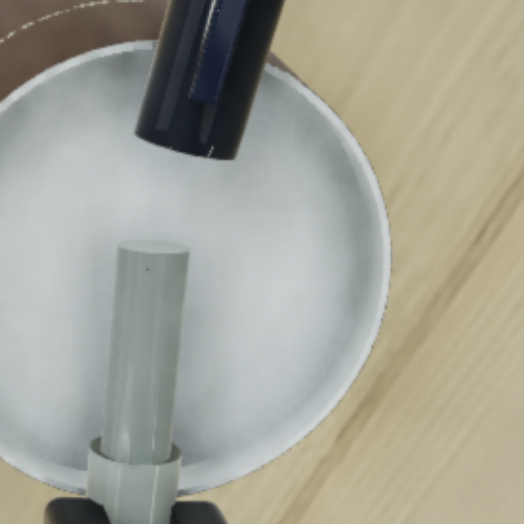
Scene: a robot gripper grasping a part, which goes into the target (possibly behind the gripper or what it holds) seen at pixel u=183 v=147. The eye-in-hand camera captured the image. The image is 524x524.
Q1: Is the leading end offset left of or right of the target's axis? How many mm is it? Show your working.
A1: Leading end at (153, 246), target at (183, 147)
Gap along the axis ≈ 12.8 mm
Pushed straight in, it lands at (183, 144)
Its miss has a component of 1.3 px left
Scale that way ≈ 8.47 px/mm
Offset = 1.3 / 8.47 = 0.2 mm
Answer: 0.2 mm left

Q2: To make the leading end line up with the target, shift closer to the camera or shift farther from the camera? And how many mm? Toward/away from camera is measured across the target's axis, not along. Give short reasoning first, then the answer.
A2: Leading end at (153, 246), target at (183, 147)
Gap along the axis ≈ 12.8 mm
Pushed straight in, it lands at (183, 144)
Its miss has a component of 2.6 px farther from the camera
Scale that way ≈ 0.92 px/mm
Offset = 2.6 / 0.92 = 2.8 mm
Answer: 2.8 mm closer

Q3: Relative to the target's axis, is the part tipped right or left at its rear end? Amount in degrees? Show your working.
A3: Leading end at (153, 246)
30 mm back along its center line: (133, 473)
If it were straight, that would be at (90, 464)
The difference has a component of 43.4 px right
At about 7.75 px/mm, that's 43.4 / 7.75 = 5.6 mm
Its rear end leans asin(5.6 / 30) = 11° that way, so its leading end points left
Answer: 11° right

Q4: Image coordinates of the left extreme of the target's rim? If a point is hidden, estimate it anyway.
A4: (140, 136)

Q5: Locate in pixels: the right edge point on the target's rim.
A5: (227, 158)

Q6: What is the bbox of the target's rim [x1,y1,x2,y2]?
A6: [140, 135, 227, 159]

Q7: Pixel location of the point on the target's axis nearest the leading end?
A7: (153, 250)
